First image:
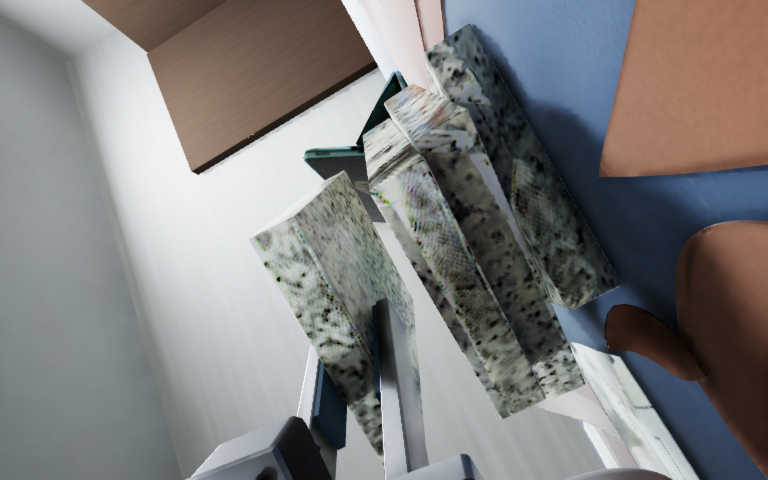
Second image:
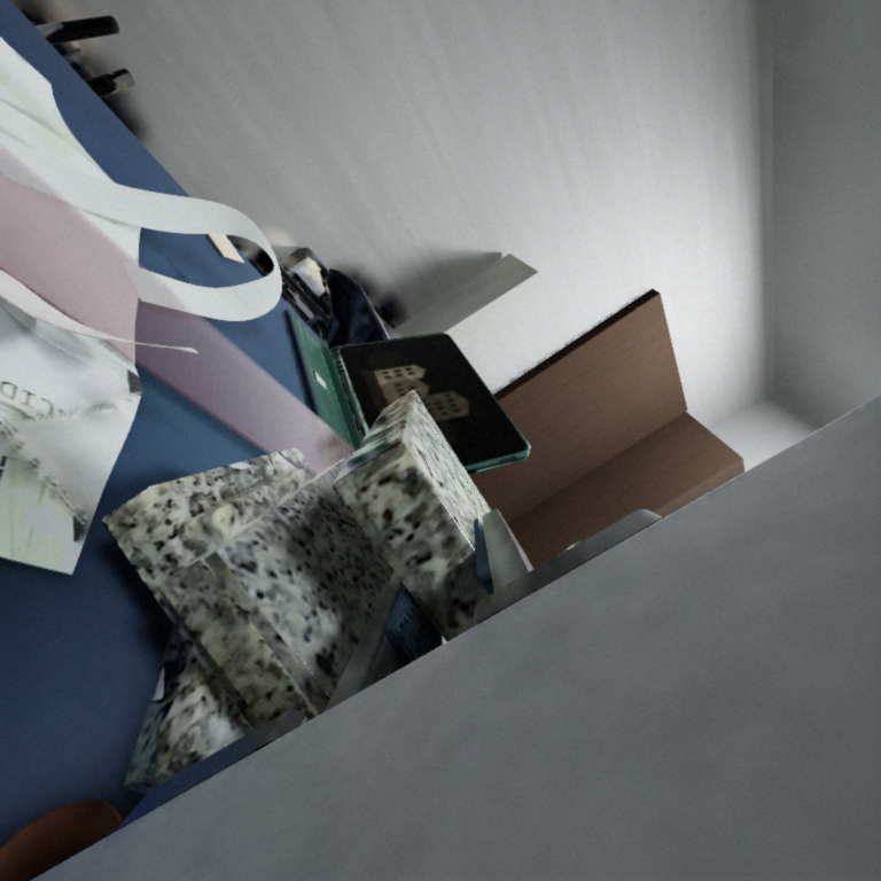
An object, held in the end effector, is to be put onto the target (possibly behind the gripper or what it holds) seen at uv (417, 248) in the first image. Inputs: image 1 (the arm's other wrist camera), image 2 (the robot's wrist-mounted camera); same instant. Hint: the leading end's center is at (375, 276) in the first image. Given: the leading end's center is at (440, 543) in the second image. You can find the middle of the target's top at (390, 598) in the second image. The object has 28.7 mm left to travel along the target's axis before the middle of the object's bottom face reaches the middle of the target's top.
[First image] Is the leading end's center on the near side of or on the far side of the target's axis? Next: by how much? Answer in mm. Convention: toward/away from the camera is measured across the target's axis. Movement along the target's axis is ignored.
far side, 10 mm
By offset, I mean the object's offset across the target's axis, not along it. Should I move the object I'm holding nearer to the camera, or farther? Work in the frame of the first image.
I should move it nearer.
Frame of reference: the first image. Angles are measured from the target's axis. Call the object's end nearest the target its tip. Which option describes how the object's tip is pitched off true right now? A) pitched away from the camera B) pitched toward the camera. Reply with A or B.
B
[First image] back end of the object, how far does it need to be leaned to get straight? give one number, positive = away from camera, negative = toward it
-2°
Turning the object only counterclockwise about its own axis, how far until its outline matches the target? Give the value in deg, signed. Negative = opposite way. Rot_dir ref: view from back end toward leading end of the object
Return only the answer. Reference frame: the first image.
-6
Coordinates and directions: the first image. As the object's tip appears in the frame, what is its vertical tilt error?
Tip tilted down
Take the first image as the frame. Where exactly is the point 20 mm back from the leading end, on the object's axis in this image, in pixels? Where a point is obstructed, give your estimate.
(344, 290)
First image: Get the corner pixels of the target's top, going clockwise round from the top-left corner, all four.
(361, 135), (440, 276), (502, 421), (365, 186)
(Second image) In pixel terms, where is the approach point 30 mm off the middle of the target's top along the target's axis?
(451, 560)
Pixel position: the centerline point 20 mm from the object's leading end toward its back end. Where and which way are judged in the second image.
(481, 518)
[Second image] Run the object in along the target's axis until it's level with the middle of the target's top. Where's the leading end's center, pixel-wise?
(385, 577)
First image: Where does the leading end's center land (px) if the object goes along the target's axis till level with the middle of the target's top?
(421, 252)
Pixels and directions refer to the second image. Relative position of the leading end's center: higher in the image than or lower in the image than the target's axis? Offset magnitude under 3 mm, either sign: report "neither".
higher
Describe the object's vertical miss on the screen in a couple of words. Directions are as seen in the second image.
Too far up
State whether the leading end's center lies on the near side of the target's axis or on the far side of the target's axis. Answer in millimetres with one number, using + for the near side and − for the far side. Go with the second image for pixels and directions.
-5
